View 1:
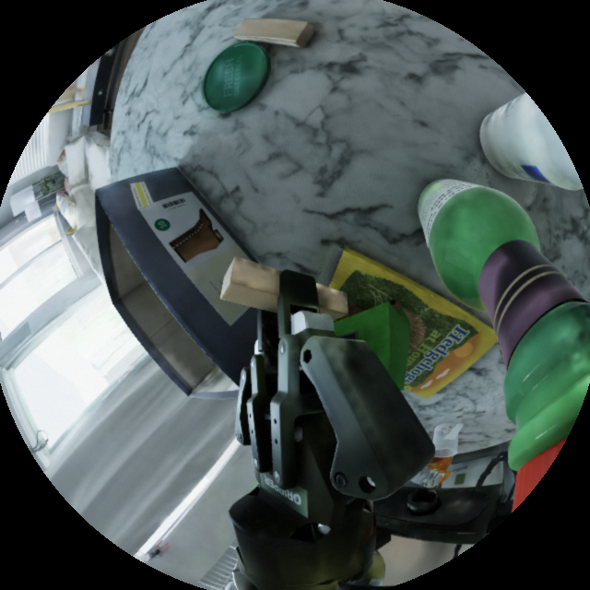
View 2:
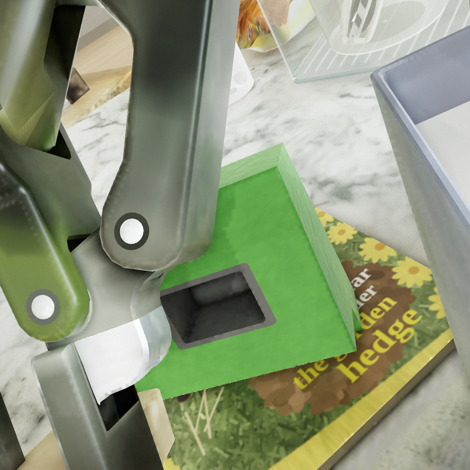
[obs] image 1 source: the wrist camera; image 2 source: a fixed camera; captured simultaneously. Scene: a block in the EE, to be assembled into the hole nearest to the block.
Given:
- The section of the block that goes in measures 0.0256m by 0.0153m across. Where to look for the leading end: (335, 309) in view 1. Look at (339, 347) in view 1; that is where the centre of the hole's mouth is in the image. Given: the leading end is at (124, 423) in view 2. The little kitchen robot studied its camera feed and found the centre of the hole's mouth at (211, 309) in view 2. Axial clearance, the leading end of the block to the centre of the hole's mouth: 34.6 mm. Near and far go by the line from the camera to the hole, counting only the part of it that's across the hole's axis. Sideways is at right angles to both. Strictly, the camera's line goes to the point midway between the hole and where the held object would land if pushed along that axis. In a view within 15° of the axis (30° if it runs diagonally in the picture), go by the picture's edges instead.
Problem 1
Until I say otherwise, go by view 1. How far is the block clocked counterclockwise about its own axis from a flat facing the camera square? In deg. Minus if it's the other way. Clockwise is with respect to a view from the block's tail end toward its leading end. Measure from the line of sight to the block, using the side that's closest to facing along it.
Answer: 27
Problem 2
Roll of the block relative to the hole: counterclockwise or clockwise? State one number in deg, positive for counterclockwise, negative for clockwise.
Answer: -6
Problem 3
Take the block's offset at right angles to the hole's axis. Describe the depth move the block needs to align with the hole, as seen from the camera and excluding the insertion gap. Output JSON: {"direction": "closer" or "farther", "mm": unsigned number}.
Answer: {"direction": "farther", "mm": 11.4}
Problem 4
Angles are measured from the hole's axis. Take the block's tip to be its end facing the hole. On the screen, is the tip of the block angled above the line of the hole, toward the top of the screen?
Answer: Yes
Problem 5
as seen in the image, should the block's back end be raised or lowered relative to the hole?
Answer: it should be raised.
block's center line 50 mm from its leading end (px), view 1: (267, 291)
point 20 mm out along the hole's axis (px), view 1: (324, 335)
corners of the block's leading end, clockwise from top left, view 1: (324, 304), (347, 292), (348, 314), (324, 324)
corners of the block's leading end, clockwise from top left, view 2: (73, 407), (160, 386), (176, 440), (89, 460)
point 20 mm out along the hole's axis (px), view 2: (197, 350)
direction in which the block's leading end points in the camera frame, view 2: [0.10, -0.07, 0.99]
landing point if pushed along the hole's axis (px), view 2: (161, 342)
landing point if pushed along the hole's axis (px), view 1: (363, 333)
